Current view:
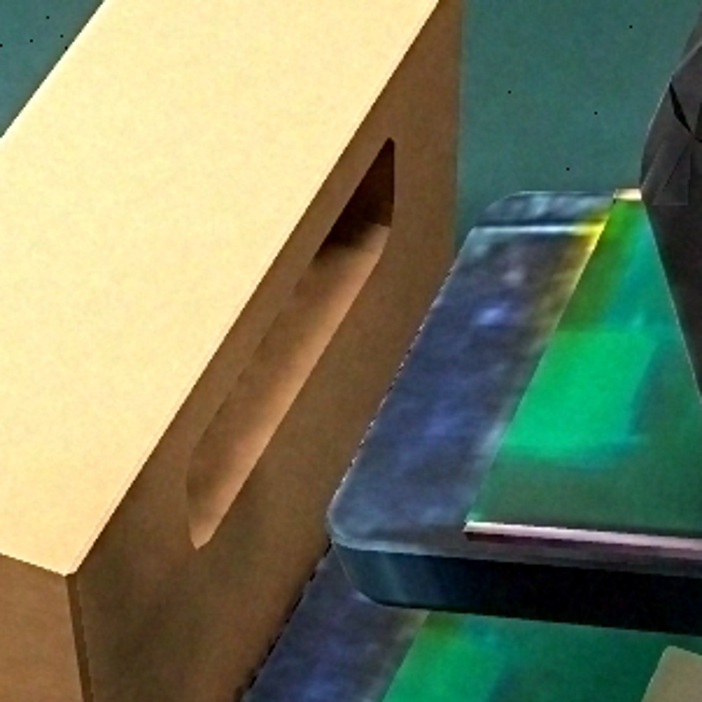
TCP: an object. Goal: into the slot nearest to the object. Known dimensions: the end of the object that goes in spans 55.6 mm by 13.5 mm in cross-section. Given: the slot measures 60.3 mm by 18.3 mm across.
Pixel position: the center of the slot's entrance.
[297, 340]

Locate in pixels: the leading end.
[416, 390]

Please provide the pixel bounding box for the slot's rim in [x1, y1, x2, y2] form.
[184, 125, 395, 567]

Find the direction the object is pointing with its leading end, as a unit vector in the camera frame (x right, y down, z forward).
[-0.83, -0.09, 0.54]

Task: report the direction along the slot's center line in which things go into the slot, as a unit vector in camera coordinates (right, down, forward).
[-0.89, -0.31, 0.33]

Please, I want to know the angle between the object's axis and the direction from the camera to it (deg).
63.6°

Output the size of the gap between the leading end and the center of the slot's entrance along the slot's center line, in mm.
20.7 mm

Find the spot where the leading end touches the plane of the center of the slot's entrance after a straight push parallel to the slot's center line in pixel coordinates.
[246, 339]

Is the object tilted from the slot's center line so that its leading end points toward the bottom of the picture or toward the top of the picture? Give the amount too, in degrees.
down, 12.6°

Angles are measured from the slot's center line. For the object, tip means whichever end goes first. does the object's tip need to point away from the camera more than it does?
no

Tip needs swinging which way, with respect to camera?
Toward the camera.

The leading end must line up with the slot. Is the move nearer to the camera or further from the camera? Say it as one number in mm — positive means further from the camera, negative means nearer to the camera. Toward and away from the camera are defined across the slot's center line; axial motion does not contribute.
18.4

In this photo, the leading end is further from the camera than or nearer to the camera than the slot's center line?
nearer

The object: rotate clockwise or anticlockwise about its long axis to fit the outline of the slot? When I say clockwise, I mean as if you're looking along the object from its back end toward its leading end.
clockwise

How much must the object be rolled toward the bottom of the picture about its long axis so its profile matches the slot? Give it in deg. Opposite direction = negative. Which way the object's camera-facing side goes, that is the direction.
-1.6
